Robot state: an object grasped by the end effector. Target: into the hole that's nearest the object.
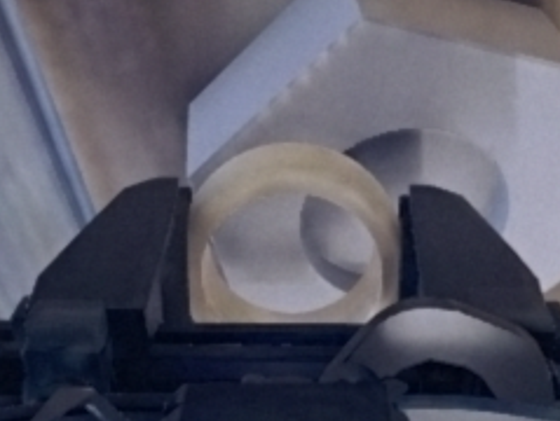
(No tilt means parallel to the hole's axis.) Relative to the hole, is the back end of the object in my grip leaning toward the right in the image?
No
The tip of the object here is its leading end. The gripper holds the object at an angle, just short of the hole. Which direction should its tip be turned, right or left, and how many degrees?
Left, 2 degrees
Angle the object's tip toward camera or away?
toward
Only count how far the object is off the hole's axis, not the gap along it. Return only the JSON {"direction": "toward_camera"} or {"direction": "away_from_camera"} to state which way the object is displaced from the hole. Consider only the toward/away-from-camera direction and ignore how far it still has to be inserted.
{"direction": "toward_camera"}
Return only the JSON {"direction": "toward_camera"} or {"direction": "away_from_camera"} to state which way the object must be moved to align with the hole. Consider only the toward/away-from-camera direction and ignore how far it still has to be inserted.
{"direction": "away_from_camera"}
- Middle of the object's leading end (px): [291, 240]
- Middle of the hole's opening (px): [404, 221]
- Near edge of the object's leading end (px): [266, 142]
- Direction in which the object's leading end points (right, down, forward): [0.00, -0.47, 0.88]
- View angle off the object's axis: 25°
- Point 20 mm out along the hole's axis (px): [424, 282]
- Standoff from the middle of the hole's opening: 8.4 mm
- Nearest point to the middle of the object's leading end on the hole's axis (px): [412, 246]
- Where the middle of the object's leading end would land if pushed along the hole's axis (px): [288, 216]
